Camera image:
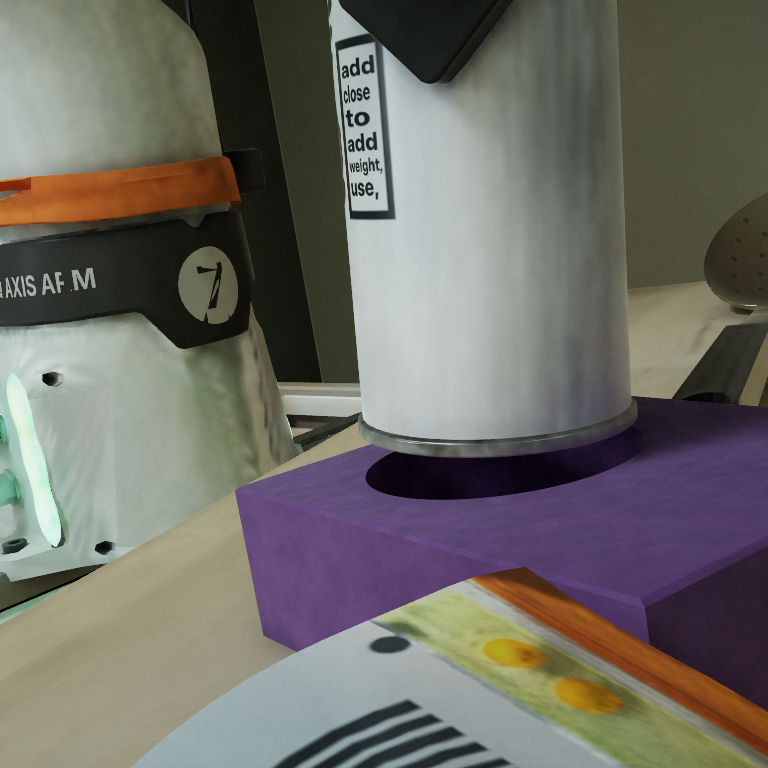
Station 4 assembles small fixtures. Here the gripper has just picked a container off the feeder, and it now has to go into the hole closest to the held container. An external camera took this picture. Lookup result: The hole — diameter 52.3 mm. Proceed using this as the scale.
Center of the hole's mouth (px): [503, 454]
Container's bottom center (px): [496, 420]
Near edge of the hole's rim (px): [509, 494]
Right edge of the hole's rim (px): [644, 434]
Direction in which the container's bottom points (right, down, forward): [0.08, 0.98, 0.20]
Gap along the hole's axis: 6.5 mm
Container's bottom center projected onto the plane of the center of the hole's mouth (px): [501, 453]
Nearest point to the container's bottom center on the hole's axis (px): [498, 421]

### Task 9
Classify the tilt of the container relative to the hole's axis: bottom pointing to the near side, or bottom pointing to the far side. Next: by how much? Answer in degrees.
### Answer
Far side, 1 degree

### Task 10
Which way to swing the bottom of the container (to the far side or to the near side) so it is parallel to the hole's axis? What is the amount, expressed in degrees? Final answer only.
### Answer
Near side, 1 degree

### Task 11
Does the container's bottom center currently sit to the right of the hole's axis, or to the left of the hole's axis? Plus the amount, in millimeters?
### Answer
Left, 0.4 mm

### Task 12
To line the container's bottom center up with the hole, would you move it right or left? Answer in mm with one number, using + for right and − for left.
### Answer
+0.4

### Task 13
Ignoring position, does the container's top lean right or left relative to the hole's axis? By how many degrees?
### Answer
Right, 5 degrees
